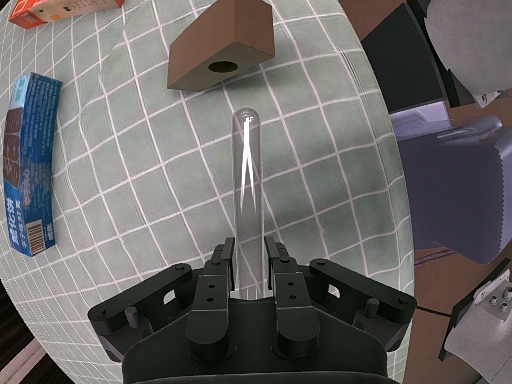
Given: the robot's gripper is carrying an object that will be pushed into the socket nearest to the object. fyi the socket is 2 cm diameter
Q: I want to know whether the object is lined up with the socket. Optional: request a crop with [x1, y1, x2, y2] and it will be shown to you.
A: [120, 20, 340, 240]
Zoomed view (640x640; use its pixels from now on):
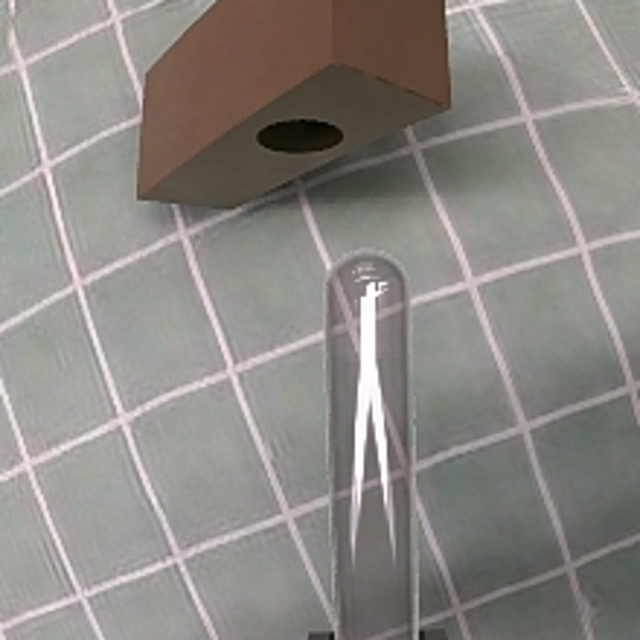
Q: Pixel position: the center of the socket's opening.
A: (300, 137)
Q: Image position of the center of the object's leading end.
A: (366, 250)
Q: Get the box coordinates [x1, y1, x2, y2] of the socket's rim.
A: [256, 119, 343, 153]
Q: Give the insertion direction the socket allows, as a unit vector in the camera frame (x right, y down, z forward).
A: [-0.03, -0.99, -0.15]
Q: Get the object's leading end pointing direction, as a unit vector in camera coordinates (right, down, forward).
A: [-0.02, -0.99, -0.15]
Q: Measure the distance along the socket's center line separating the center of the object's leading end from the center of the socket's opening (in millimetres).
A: 28.3 mm
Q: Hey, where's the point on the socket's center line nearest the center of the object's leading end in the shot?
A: (300, 252)
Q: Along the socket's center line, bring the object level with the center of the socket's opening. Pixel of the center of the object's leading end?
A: (364, 135)
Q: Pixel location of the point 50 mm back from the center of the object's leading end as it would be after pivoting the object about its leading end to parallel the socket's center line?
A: (371, 473)
